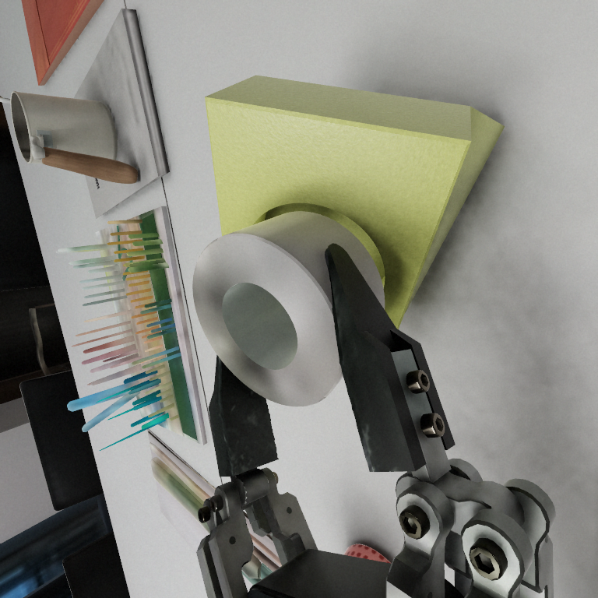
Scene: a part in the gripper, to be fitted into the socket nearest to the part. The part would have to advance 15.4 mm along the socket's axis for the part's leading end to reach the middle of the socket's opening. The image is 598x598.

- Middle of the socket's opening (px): x=311, y=271
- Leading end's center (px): x=309, y=290
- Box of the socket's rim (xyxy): [245, 203, 384, 323]
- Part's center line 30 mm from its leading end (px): x=262, y=324
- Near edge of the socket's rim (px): x=340, y=213
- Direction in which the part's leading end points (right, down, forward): [0.56, -0.40, 0.73]
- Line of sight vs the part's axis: 41 degrees
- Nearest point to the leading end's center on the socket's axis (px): x=299, y=292
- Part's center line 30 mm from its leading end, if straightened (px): x=281, y=345
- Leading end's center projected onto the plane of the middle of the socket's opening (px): x=321, y=268
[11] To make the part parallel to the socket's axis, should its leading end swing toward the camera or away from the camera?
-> Toward
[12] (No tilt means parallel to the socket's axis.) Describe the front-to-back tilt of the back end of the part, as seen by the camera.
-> Leaning toward the camera
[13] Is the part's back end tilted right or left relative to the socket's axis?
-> Left
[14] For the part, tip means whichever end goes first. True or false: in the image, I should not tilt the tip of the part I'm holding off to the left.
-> False
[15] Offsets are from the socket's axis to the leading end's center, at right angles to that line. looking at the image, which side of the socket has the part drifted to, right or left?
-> right
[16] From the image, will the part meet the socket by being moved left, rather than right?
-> Yes
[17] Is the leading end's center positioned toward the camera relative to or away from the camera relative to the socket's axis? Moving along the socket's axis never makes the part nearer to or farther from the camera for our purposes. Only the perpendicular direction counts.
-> Toward
